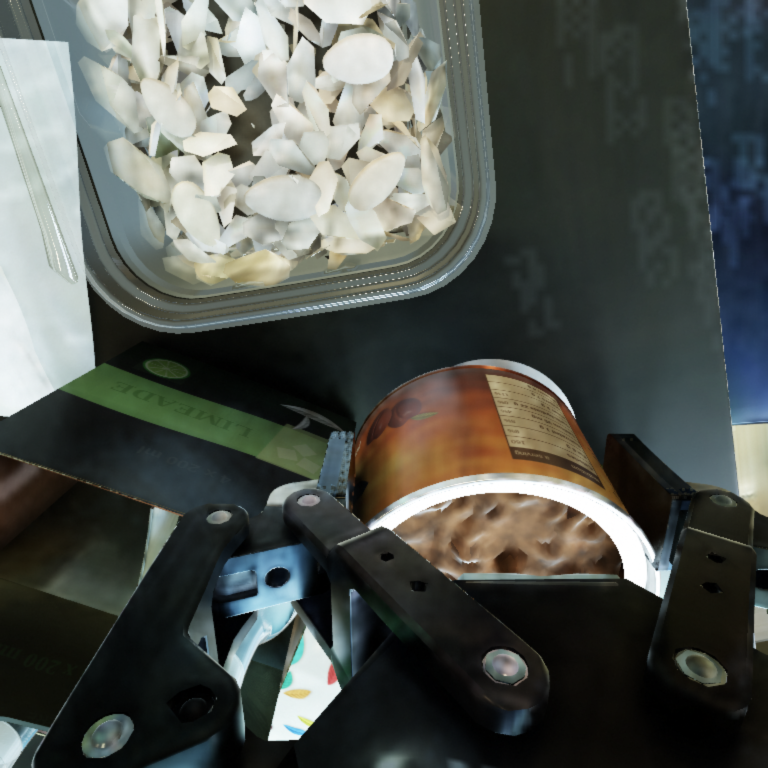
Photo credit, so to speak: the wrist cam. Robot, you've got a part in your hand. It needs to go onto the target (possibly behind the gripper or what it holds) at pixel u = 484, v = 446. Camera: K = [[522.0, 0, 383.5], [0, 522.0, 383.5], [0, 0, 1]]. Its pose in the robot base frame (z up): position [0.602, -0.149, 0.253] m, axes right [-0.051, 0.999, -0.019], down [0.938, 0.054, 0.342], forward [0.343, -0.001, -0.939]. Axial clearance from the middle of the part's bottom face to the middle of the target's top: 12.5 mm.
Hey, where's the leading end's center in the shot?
[465, 467]
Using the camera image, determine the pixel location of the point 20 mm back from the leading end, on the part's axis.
[473, 503]
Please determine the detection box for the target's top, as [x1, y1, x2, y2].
[393, 359, 577, 524]
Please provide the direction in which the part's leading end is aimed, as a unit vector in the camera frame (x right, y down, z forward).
[0.02, -0.47, 0.88]
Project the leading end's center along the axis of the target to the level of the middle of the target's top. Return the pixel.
[461, 452]
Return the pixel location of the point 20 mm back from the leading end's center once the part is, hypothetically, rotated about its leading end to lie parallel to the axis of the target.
[473, 497]
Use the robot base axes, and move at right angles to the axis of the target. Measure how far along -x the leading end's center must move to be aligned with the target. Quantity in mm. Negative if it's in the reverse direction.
+2.9
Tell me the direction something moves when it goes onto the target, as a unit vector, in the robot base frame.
[0.00, 0.00, -1.00]
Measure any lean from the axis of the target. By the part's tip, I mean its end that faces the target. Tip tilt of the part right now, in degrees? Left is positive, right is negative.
-3°
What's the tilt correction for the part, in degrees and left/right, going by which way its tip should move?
3° left
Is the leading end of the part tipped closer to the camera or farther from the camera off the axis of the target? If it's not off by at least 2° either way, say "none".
closer
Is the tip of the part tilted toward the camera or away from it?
toward
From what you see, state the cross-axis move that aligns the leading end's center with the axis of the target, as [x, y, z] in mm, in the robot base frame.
[-2.9, 8.7, 0.0]
